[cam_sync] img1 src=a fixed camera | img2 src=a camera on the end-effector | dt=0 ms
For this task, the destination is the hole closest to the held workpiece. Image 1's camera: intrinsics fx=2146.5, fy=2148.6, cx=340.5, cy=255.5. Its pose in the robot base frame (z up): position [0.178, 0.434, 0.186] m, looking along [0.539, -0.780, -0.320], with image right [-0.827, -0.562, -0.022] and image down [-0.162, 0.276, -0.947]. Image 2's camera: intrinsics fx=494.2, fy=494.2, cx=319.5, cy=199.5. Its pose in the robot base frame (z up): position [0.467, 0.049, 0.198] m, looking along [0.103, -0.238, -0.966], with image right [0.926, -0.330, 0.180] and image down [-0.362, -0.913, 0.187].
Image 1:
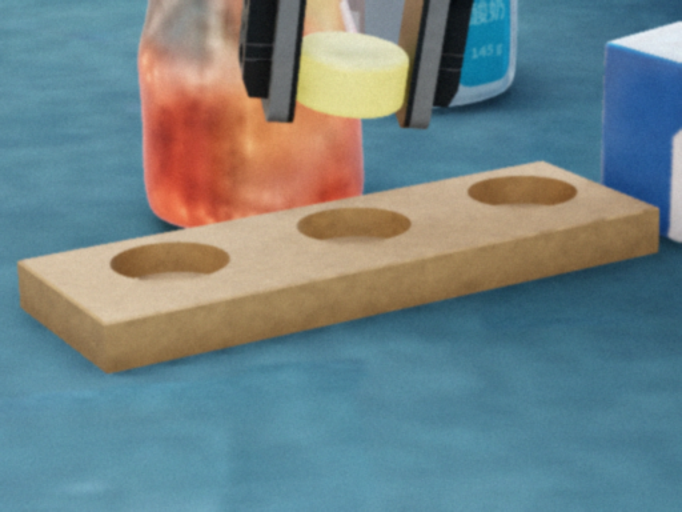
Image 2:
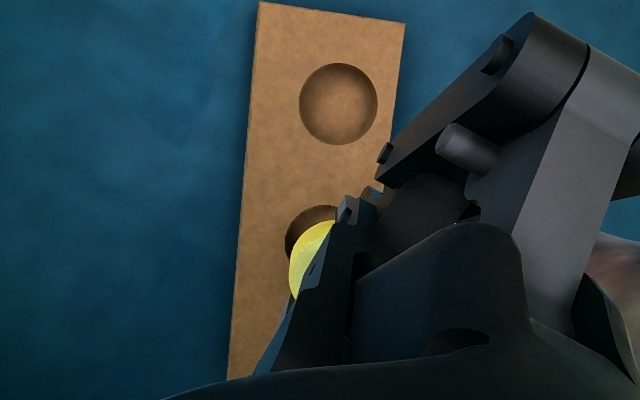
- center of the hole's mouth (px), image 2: [323, 242]
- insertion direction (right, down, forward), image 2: [-0.18, -0.19, 0.97]
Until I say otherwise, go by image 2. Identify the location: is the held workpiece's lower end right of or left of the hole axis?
left
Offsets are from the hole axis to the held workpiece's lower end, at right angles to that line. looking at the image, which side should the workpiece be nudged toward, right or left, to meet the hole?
right
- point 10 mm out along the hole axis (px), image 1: [353, 188]
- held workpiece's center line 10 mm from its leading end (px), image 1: [350, 62]
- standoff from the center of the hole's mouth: 35.2 mm
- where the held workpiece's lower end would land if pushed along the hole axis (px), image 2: [316, 234]
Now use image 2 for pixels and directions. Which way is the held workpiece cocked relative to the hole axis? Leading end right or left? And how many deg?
right, 9.2°
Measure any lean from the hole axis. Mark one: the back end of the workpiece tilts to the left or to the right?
left
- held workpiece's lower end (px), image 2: [335, 262]
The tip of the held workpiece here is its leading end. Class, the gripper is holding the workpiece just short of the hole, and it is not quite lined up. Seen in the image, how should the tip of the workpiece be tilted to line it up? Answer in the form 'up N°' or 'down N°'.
down 3.7°
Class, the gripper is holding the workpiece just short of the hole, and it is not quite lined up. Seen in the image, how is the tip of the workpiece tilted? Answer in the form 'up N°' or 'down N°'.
up 3.7°
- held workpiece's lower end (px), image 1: [346, 99]
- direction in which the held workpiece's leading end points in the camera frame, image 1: [-0.13, 0.91, 0.40]
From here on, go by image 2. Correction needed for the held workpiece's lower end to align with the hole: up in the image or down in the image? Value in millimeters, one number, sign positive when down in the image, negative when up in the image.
3.5
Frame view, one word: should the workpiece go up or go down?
down
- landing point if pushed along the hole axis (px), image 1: [348, 229]
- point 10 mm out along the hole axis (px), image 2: [328, 249]
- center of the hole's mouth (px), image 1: [353, 224]
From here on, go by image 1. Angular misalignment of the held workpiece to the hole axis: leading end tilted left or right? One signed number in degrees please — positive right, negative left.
-8.4
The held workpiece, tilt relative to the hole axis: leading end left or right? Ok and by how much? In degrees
left, 8.4°
